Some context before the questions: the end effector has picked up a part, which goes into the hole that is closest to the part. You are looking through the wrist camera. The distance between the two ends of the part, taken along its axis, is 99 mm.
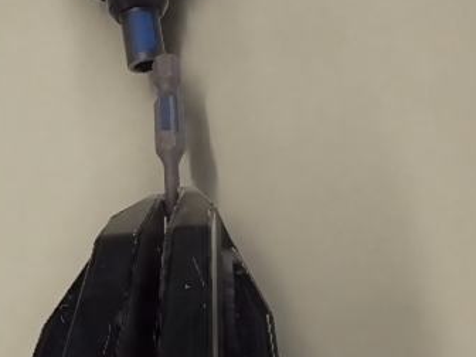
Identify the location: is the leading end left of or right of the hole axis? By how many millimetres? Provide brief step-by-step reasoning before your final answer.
Leading end at (165, 59), hole at (147, 66)
Gap along the axis ≈ 0.8 mm
Pushed straight in, it lands at (165, 56)
Its miss has a component of 19.4 px right
Scale that way ≈ 3.89 px/mm
Offset = 19.4 / 3.89 = 5.0 mm
Answer: Right, 5.0 mm
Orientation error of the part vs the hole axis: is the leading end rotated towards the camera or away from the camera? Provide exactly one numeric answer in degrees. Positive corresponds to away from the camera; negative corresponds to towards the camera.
12
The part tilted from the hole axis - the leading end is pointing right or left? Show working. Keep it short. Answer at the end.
Leading end at (165, 59)
30 mm back along its center line: (171, 170)
If it were straight, that would be at (185, 175)
The difference has a component of 13.1 px left
At about 4.29 px/mm, that's 13.1 / 4.29 = 3.1 mm
Its rear end leans asin(3.1 / 30) = 6° that way, so its leading end points right
Answer: Right
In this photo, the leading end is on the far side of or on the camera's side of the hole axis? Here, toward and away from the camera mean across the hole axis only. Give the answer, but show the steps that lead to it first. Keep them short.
Leading end at (165, 59), hole at (147, 66)
Gap along the axis ≈ 0.8 mm
Pushed straight in, it lands at (165, 56)
Its miss has a component of 7.1 px towards the camera
Scale that way ≈ 1.43 px/mm
Offset = 7.1 / 1.43 = 5.0 mm
Answer: Camera's side
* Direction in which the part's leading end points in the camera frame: [-0.02, -0.91, 0.41]
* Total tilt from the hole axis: 13 deg
